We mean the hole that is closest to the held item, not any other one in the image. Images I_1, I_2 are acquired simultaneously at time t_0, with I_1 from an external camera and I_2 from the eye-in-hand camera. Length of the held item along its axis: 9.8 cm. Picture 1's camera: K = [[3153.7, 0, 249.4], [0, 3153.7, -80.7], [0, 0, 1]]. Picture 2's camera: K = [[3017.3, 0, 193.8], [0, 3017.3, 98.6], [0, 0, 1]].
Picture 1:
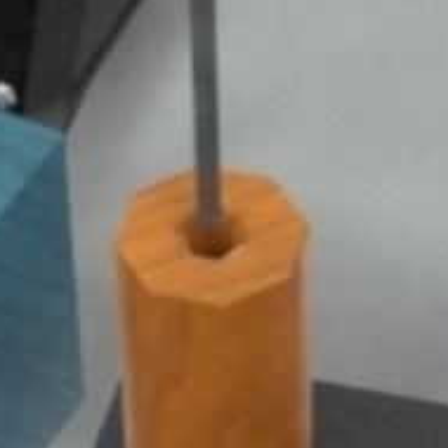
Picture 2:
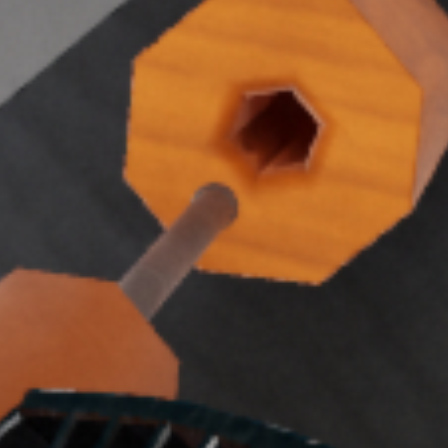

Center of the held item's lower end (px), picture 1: x=209, y=223
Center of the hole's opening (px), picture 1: x=211, y=232
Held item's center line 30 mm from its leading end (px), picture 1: x=204, y=53
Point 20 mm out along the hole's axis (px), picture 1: x=207, y=112
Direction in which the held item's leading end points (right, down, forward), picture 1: [0.01, 0.69, 0.72]
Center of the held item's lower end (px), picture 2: x=219, y=201
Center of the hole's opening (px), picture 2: x=271, y=134
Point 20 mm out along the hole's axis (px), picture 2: x=234, y=170
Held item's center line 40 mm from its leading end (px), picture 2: x=92, y=349
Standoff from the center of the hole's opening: 6.9 mm
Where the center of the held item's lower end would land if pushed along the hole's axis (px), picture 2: x=232, y=187
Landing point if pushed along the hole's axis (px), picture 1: x=210, y=263

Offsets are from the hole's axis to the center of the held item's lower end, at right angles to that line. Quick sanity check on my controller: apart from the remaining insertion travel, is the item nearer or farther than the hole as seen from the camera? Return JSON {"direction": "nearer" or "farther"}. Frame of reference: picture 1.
{"direction": "nearer"}

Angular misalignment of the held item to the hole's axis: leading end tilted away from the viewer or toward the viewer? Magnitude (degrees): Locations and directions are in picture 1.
Away, 5 degrees

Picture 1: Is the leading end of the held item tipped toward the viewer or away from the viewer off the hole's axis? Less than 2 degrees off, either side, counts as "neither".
Away

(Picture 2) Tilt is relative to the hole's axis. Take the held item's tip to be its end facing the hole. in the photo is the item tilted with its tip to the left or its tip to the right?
right

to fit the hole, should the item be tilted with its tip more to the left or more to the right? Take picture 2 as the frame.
left
